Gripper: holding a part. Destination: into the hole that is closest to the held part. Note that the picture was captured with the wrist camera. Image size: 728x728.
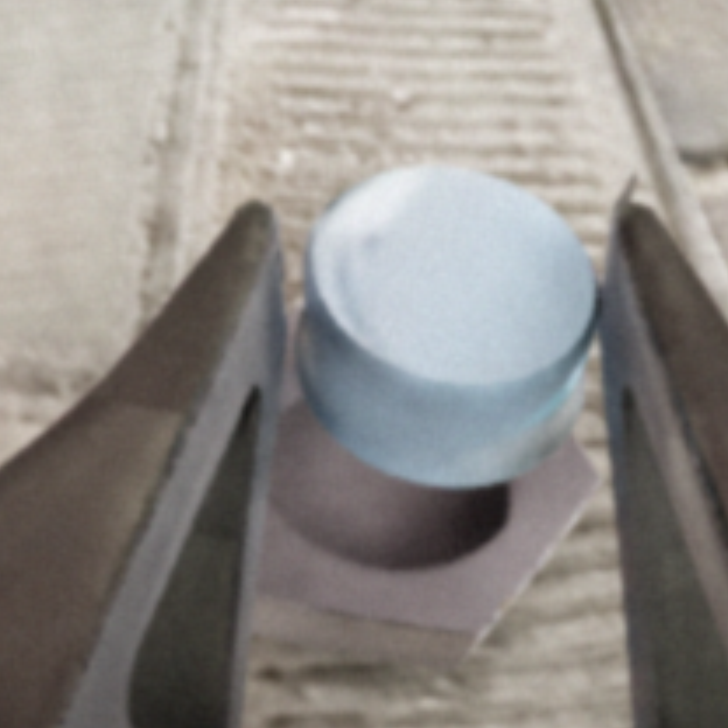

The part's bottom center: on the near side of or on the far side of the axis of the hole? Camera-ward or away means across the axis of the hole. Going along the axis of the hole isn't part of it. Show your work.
Bottom at (440, 363), hole at (388, 450)
Gap along the axis ≈ 19.4 mm
Pushed straight in, it lands at (422, 431)
Its miss has a component of 26.0 px to the far side
Scale that way ≈ 6.45 px/mm
Offset = 26.0 / 6.45 = 4.0 mm
Final answer: Far side
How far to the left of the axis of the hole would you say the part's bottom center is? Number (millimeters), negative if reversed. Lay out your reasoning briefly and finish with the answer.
Bottom at (440, 363), hole at (388, 450)
Gap along the axis ≈ 19.4 mm
Pushed straight in, it lands at (422, 431)
Its miss has a component of 28.8 px right
Scale that way ≈ 7.74 px/mm
Offset = 28.8 / 7.74 = 3.7 mm
Final answer: -3.7
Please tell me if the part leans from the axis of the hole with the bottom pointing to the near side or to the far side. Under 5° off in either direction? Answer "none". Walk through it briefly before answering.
If it were straight, the part would be seen about 30° from end-on
It's seen about 32° from end-on
Its rear end leans 32 - 30 = 2° to the far side, so its bottom points to the near side
Final answer: none
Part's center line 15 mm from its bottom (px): (459, 295)
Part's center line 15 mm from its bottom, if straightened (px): (456, 297)
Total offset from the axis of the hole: 5.5 mm
